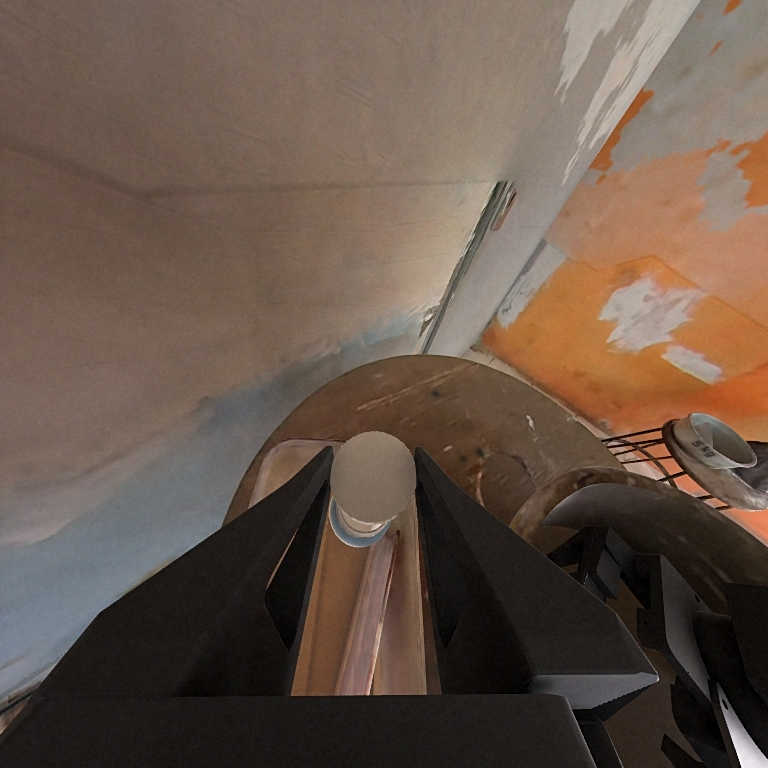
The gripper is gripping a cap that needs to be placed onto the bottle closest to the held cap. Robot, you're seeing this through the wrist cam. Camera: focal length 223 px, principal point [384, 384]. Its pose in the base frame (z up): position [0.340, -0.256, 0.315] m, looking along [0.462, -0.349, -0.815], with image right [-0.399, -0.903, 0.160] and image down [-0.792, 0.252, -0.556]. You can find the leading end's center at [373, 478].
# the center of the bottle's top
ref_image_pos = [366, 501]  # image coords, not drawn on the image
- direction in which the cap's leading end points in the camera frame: [-0.03, 0.57, 0.82]

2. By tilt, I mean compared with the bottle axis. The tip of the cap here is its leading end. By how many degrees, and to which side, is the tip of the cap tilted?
7° to the right

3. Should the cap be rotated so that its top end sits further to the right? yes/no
yes
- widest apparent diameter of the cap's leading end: 85 px
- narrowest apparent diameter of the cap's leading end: 79 px
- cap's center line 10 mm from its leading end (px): [373, 473]

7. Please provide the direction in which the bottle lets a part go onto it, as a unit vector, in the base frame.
[0.00, 0.00, -1.00]

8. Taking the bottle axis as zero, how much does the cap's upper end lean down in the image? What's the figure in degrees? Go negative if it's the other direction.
0
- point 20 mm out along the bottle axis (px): [369, 497]

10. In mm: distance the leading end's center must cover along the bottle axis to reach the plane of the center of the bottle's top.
Hard to tell from nearly end-on: probably 29 to 46 mm. A side view would help.

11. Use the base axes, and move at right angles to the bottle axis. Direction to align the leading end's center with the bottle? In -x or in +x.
-x
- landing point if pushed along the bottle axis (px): [366, 490]
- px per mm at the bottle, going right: 1.6

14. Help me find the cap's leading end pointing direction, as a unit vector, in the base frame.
[-0.06, -0.11, -0.99]

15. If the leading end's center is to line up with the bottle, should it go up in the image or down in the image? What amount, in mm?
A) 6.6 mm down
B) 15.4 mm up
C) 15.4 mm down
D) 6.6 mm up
A

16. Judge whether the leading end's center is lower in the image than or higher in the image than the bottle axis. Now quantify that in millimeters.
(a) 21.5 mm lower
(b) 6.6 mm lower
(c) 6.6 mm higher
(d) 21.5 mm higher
c
